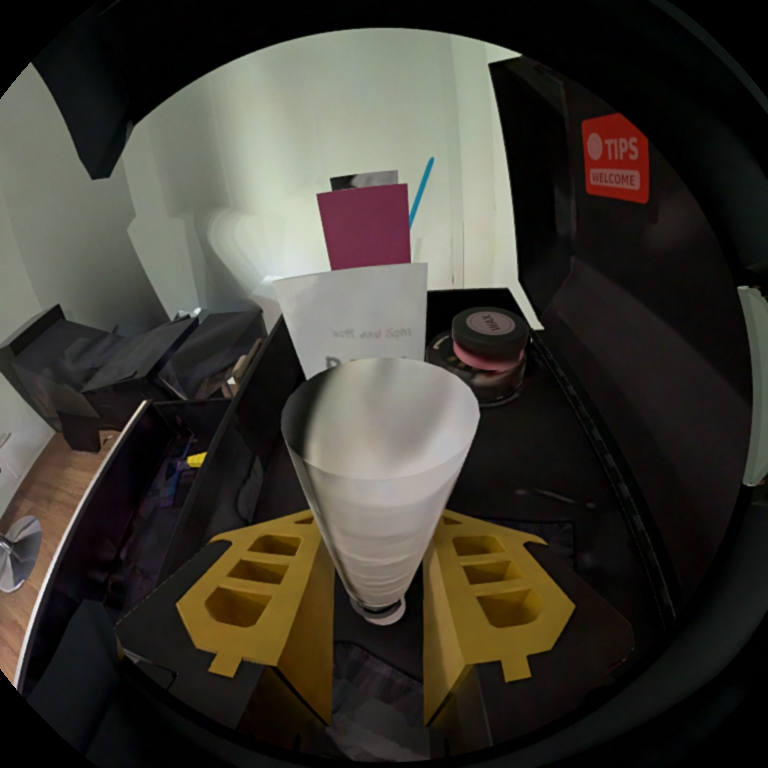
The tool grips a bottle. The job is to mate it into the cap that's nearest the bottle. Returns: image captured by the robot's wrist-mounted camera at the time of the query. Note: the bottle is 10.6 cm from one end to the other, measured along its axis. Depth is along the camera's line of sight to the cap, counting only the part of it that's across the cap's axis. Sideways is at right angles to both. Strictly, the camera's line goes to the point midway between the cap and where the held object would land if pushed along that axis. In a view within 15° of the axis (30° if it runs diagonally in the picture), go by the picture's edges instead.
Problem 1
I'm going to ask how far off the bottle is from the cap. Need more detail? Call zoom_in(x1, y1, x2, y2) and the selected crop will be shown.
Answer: zoom_in(310, 530, 430, 650)
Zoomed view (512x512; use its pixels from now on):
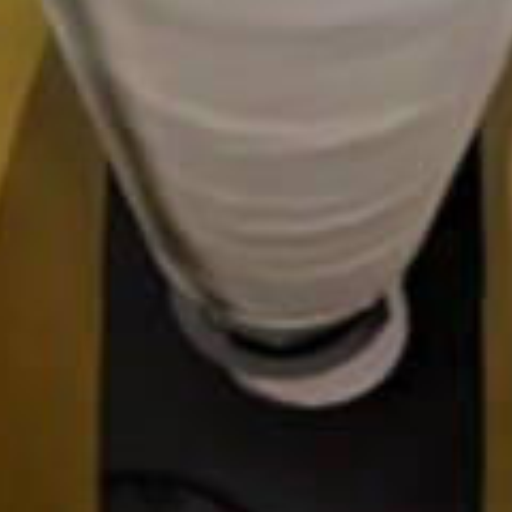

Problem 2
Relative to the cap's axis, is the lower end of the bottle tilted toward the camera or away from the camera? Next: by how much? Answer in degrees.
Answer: 3 degrees away

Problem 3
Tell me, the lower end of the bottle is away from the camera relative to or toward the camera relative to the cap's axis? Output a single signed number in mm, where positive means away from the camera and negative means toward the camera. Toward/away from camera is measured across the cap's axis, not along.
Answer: -0.2

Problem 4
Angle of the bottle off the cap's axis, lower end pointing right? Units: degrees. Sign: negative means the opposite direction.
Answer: -7

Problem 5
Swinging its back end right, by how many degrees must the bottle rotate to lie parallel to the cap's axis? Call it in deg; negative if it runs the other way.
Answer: -7

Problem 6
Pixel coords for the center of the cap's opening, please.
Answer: (284, 273)

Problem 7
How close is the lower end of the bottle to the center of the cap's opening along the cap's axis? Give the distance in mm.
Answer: 3.6 mm

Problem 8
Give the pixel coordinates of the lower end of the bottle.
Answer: (280, 266)

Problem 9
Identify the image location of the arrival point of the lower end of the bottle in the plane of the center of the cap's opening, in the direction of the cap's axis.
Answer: (284, 275)

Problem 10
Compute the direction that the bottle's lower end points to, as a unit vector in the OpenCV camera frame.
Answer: [-0.03, 0.78, 0.62]

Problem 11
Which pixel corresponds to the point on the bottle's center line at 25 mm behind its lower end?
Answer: (282, 190)

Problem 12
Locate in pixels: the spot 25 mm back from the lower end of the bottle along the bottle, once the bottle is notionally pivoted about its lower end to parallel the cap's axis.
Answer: (243, 189)
